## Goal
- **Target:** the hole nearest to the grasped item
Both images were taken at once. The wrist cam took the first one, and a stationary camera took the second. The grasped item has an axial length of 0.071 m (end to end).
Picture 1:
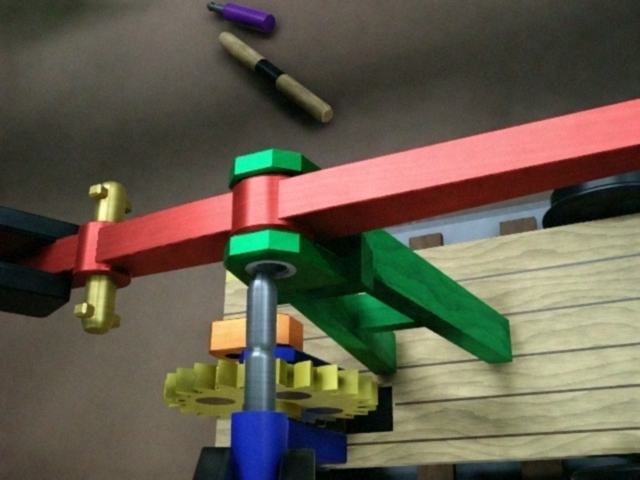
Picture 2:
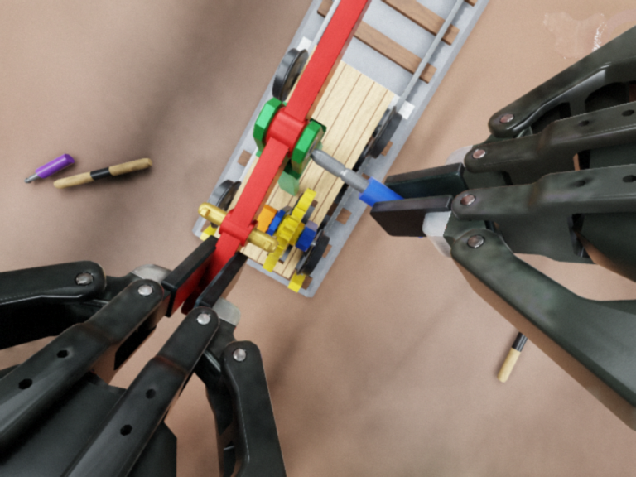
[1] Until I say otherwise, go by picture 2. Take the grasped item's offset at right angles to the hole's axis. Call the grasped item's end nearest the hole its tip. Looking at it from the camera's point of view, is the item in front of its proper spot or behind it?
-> front
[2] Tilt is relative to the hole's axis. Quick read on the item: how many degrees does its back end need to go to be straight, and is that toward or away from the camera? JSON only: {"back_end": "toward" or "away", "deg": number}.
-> {"back_end": "toward", "deg": 5}
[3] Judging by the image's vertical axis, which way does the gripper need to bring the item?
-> Up
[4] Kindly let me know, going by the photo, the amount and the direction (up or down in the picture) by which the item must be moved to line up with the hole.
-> Up, 1.7 mm
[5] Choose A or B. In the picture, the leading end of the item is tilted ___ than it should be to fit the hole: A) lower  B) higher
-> B
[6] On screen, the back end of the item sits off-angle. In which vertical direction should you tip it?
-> Up
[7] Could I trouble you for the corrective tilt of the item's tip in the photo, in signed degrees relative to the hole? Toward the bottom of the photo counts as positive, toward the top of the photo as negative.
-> +3°
